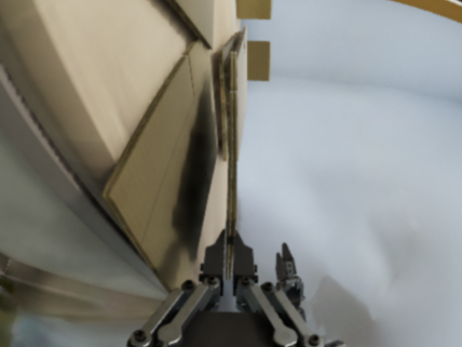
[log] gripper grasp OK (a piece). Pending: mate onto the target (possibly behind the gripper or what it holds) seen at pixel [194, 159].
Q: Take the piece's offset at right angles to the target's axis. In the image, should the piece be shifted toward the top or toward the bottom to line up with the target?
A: Toward the top
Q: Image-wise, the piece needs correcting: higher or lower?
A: Higher
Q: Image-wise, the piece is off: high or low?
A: Low
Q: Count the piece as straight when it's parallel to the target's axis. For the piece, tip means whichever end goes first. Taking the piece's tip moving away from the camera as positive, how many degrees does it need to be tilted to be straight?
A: 6°
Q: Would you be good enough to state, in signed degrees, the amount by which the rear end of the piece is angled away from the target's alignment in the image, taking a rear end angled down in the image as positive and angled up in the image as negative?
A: -2°
